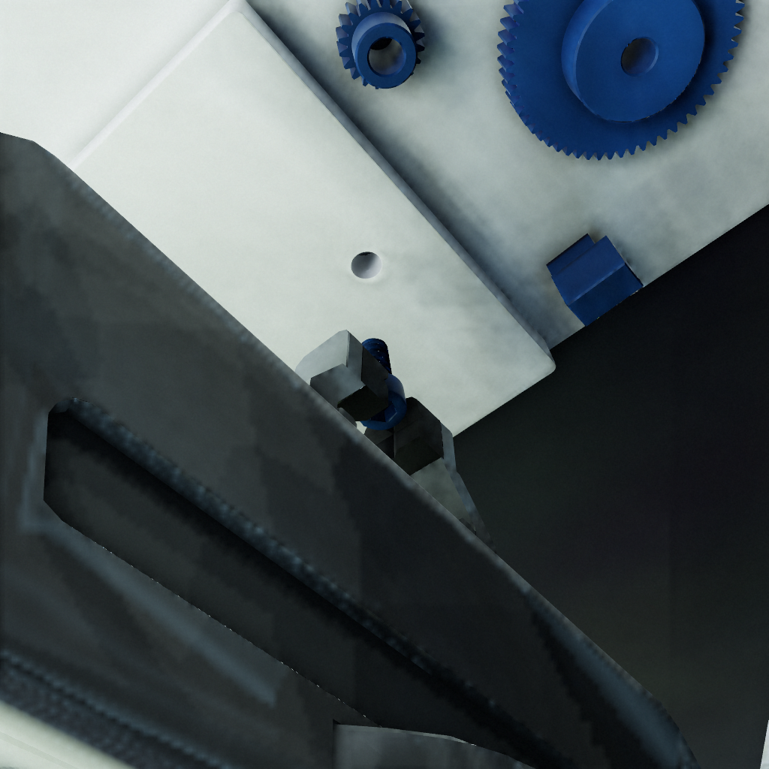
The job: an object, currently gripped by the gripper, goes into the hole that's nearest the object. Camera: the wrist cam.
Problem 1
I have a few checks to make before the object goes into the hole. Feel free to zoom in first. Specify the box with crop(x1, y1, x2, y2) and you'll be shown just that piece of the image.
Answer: crop(270, 220, 440, 390)
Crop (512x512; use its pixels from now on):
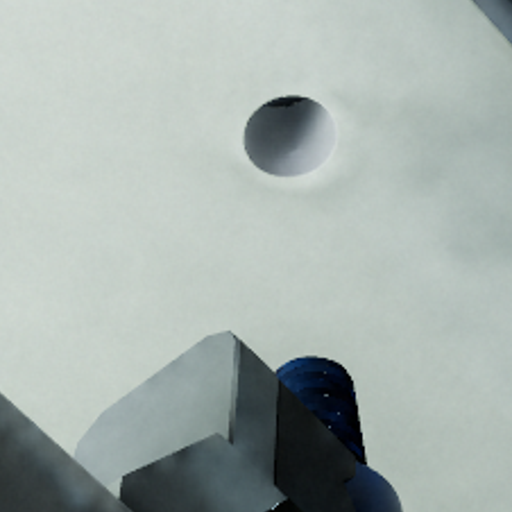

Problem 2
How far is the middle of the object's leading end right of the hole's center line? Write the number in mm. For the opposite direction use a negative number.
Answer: -2.3

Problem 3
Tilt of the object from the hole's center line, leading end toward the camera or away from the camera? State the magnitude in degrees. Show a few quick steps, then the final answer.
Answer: Leading end at (309, 390)
10 mm back along its center line: (318, 451)
If it were straight, that would be at (321, 458)
The difference has a component of 7.2 px toward the camera
At about 8.97 px/mm, that's 7.2 / 8.97 = 0.8 mm
Its back end leans asin(0.8 / 10) = 5° that way, so its leading end points away from the camera
Final answer: 5 degrees away

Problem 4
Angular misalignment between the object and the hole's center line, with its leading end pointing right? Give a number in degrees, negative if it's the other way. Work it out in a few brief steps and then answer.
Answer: Leading end at (309, 390)
10 mm back along its center line: (318, 451)
If it were straight, that would be at (321, 458)
The difference has a component of 2.0 px left
At about 11.49 px/mm, that's 2.0 / 11.49 = 0.2 mm
Its back end leans asin(0.2 / 10) = 1° that way, so its leading end points right
Final answer: 1

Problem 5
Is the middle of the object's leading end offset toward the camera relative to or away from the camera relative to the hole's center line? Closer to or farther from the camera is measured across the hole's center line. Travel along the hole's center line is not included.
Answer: Away

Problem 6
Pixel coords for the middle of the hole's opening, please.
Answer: (290, 137)

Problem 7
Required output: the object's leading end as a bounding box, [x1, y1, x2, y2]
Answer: [265, 352, 354, 427]

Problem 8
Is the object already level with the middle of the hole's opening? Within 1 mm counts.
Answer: No

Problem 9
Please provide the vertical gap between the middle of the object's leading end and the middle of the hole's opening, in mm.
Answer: 30.0

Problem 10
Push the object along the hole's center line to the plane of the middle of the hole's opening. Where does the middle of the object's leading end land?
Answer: (279, 212)
